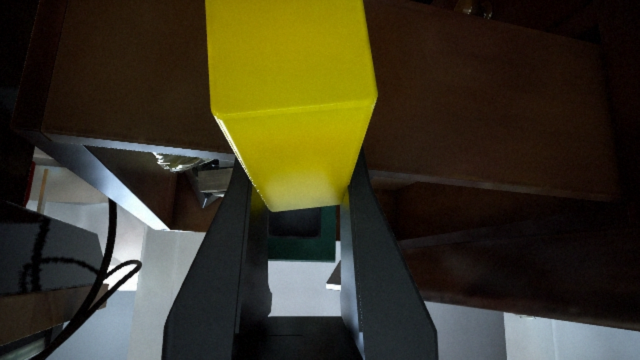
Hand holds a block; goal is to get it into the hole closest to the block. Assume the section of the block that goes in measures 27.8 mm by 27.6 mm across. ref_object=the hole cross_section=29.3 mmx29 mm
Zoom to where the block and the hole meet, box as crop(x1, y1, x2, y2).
crop(150, 20, 460, 330)
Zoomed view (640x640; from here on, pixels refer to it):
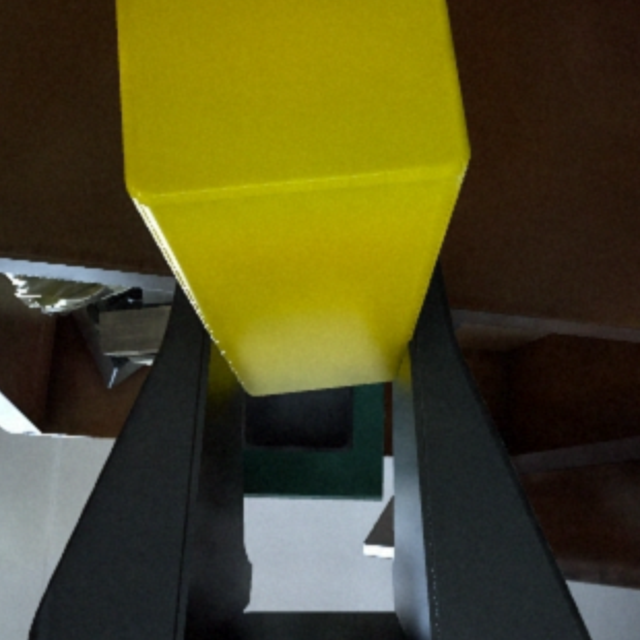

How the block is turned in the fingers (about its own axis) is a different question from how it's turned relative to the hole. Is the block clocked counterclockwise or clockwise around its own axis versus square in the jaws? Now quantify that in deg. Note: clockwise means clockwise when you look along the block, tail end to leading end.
Counterclockwise, 7°

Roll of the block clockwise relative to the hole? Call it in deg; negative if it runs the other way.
-8

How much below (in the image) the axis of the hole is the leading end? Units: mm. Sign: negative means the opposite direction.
-0.6

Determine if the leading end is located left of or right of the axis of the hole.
Right

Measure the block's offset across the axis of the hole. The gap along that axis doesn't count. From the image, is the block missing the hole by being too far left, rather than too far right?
No

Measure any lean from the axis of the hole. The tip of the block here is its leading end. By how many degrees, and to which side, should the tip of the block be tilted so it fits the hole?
3° to the right

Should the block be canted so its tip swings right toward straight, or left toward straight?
Right

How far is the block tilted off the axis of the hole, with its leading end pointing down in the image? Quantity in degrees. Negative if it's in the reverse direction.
1

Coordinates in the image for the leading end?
(314, 313)

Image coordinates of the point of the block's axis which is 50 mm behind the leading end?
(304, 199)

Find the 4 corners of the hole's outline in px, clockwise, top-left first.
(249, 343), (350, 344), (348, 448), (243, 445)

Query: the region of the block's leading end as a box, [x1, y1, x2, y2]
[231, 233, 402, 399]

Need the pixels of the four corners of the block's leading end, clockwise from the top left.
(231, 249), (381, 233), (402, 381), (244, 399)

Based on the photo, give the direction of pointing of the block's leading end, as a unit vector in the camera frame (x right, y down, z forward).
[-0.02, 0.25, 0.97]

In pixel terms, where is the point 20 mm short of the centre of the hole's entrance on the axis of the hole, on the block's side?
(289, 382)

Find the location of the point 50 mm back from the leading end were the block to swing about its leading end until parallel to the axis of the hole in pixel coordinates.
(280, 206)

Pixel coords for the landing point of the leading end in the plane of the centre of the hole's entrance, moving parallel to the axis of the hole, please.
(340, 392)

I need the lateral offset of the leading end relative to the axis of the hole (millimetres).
11.9 mm
